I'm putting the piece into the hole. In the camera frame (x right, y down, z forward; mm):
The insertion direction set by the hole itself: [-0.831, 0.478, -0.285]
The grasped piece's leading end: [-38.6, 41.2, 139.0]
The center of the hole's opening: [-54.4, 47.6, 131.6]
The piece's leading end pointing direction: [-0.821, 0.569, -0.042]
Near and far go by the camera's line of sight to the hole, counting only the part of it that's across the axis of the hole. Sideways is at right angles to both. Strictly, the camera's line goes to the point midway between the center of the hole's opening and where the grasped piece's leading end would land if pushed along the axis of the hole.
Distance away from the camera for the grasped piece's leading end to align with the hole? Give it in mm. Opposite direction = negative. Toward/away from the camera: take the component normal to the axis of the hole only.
-2.5
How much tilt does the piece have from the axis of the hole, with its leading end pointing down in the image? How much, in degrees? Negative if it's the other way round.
3
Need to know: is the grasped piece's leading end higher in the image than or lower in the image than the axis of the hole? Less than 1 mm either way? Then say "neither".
lower
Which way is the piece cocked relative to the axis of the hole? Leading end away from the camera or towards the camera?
away
